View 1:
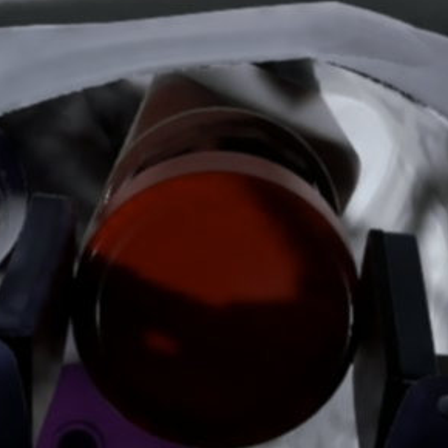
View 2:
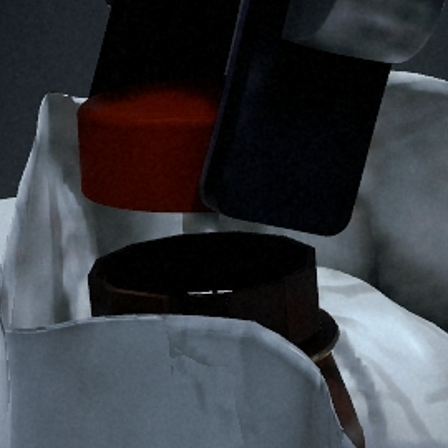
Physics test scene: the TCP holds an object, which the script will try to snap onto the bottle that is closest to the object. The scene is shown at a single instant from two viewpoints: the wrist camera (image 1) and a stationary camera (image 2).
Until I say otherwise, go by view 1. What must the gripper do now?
Swing the object's rear end 2° toward the top of the picture, pivoting on its leading end. Shift the object 4 mm toward the top of the picture. Then slide it straight on.
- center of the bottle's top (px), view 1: [219, 244]
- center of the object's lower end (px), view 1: [217, 287]
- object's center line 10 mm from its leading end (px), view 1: [216, 307]
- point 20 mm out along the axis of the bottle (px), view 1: [219, 275]
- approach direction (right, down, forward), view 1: [0.01, -0.17, 0.99]
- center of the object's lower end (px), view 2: [214, 181]
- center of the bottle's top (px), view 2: [201, 260]
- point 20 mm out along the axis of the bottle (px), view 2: [189, 142]
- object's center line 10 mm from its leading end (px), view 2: [211, 120]
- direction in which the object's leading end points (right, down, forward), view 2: [0.08, 0.98, 0.18]
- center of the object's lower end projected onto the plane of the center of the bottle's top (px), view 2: [221, 256]
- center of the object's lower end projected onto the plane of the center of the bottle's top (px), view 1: [217, 266]
